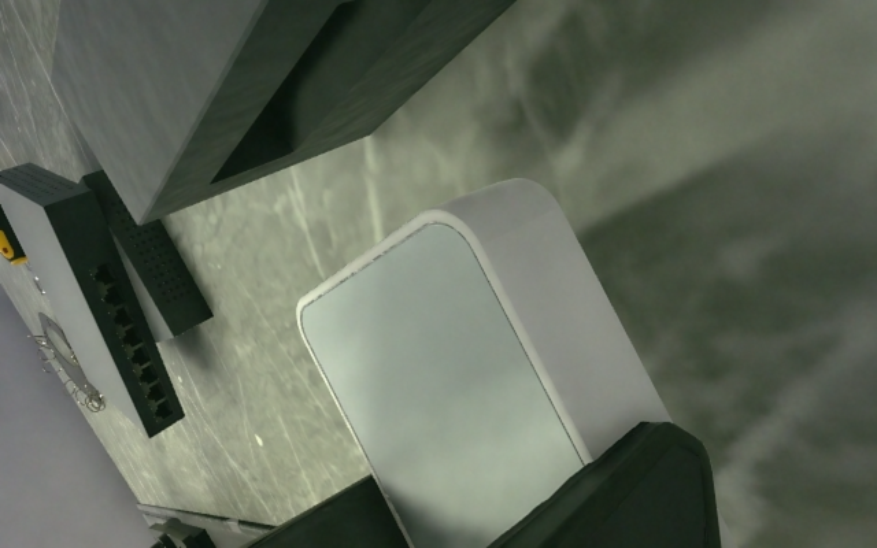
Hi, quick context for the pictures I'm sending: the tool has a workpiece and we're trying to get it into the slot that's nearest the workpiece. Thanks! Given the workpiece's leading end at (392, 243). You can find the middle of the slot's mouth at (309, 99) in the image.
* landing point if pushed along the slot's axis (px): (309, 99)
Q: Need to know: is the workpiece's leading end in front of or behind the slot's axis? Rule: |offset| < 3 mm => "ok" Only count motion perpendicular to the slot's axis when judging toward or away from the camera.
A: ok
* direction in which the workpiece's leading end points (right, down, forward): [-0.46, -0.89, 0.01]
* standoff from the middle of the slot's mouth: 34 mm
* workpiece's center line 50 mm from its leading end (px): (504, 458)
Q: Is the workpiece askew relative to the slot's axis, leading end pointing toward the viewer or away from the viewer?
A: away
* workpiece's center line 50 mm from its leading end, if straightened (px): (510, 447)
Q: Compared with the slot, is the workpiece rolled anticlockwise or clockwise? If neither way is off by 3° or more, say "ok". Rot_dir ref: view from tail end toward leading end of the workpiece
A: ok
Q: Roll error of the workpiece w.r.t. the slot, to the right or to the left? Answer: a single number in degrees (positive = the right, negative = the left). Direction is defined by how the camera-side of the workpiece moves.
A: 1
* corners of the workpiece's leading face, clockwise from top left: (292, 302), (435, 200), (523, 166), (366, 269)
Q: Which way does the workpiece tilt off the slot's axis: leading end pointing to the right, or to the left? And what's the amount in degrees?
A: right, 3°
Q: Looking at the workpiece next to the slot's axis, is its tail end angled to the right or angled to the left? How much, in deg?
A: left, 3°
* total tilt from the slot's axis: 5°
